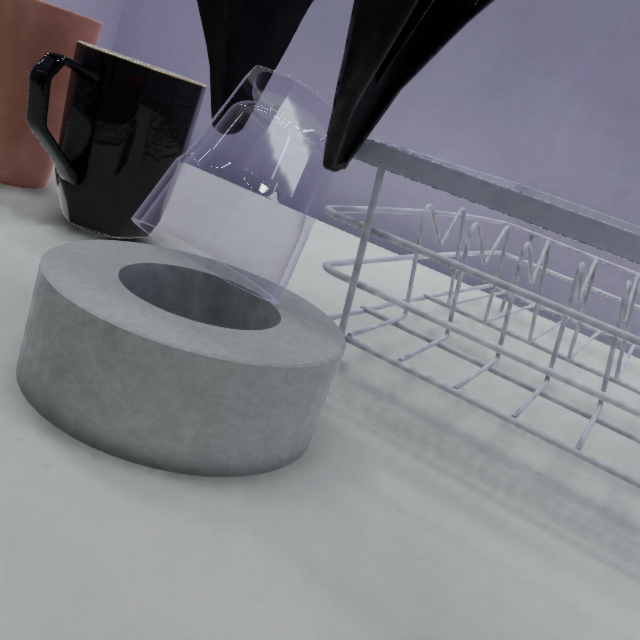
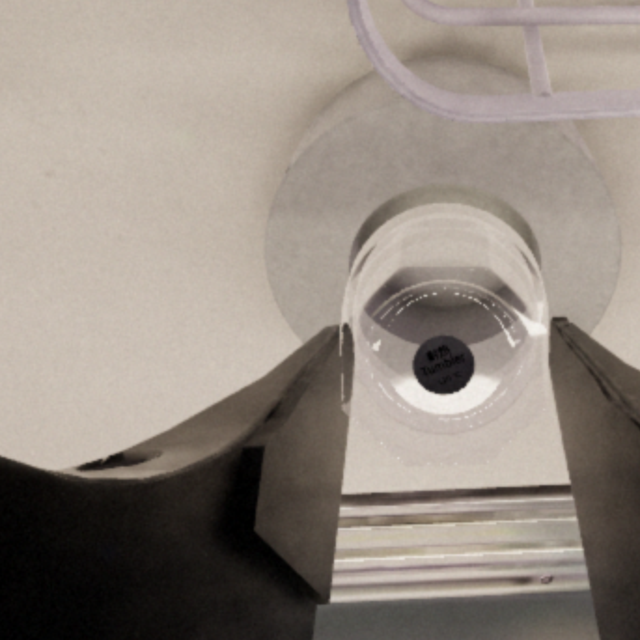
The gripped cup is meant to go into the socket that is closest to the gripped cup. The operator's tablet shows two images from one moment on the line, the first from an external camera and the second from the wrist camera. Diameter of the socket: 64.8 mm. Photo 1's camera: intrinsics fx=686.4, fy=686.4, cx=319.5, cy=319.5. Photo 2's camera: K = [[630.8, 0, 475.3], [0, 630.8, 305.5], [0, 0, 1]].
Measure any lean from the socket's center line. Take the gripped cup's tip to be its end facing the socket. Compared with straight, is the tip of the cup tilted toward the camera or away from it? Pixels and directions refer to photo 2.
The tip is tilted 23° away from the camera.

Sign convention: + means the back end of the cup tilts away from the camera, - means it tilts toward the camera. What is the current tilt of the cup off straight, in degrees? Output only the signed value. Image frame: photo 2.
-23

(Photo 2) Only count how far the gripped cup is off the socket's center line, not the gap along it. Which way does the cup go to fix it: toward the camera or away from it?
Toward the camera, 3 mm.

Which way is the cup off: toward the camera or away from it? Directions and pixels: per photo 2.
Away from the camera, 3 mm.
